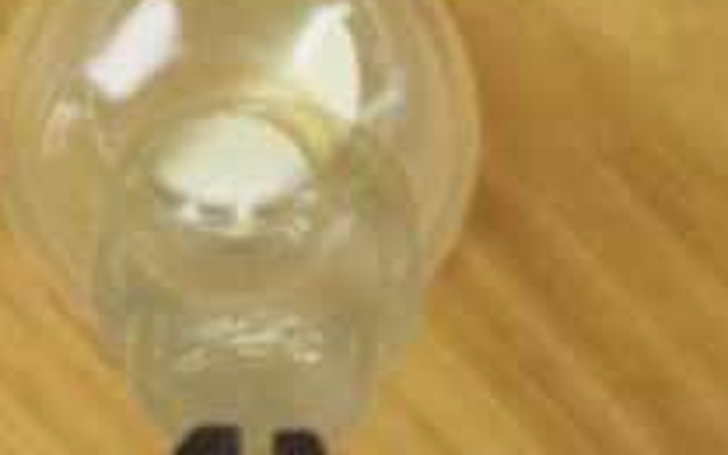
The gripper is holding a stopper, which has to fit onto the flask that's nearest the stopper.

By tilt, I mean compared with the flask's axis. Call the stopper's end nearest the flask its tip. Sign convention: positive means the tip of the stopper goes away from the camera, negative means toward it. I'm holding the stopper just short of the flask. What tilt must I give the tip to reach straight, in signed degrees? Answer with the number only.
21

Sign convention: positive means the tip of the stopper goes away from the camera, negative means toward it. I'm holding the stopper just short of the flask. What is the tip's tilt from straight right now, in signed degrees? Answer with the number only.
-21

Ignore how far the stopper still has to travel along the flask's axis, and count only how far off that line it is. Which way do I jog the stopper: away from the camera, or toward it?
away

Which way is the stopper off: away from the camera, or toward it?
toward
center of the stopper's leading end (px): (260, 229)
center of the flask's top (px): (231, 200)
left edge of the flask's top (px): (118, 193)
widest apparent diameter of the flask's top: 222 px
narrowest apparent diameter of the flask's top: 211 px
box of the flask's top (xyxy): [120, 91, 342, 304]
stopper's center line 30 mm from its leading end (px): (252, 409)
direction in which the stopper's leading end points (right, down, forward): [-0.02, -0.69, 0.72]
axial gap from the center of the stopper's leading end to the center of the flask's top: 17 mm
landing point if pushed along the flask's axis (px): (261, 189)
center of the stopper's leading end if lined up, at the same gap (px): (227, 241)
